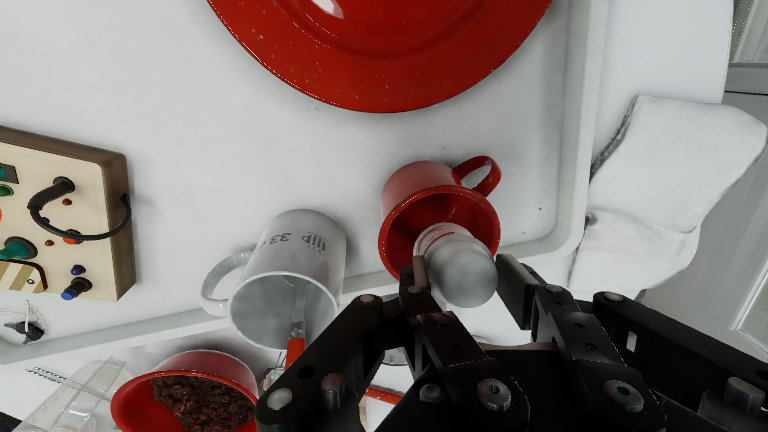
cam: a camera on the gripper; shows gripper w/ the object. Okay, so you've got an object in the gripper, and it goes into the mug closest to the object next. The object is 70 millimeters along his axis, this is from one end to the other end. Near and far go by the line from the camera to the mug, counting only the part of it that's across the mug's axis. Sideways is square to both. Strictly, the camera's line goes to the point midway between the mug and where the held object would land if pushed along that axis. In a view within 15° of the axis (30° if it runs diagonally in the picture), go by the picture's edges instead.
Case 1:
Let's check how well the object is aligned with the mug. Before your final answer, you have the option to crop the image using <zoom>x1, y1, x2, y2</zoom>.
<zoom>270, 152, 550, 432</zoom>
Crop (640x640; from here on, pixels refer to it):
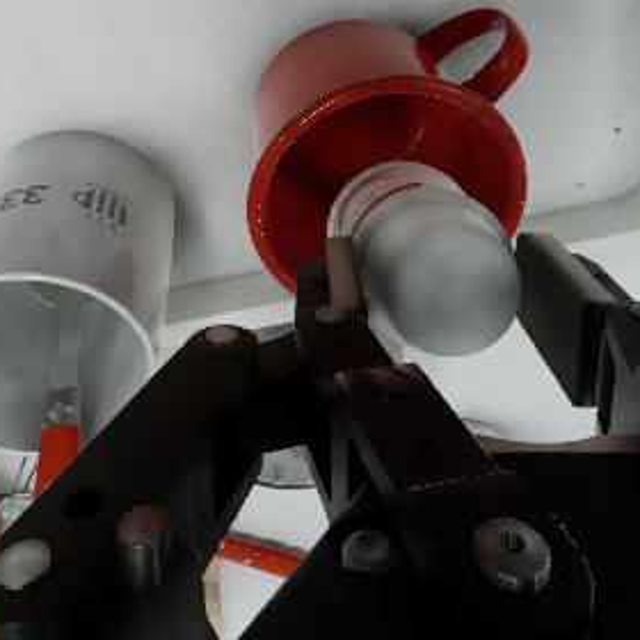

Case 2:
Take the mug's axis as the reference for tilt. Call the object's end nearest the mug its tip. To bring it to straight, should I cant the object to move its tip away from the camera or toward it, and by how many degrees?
Tip toward the camera, 25°

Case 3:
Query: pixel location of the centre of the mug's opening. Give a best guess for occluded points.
(388, 210)

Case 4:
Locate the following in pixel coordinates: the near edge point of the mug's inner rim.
(343, 105)

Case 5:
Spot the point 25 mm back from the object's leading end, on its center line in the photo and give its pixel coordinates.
(415, 250)

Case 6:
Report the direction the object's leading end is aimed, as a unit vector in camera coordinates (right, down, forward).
[0.05, -0.04, 1.00]

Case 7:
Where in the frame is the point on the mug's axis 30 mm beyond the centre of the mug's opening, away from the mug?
(413, 267)

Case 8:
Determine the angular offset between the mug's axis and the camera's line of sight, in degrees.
35

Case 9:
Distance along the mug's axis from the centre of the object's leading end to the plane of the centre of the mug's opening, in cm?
1.39 cm

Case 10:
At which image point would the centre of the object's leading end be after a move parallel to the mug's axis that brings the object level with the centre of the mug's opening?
(390, 210)
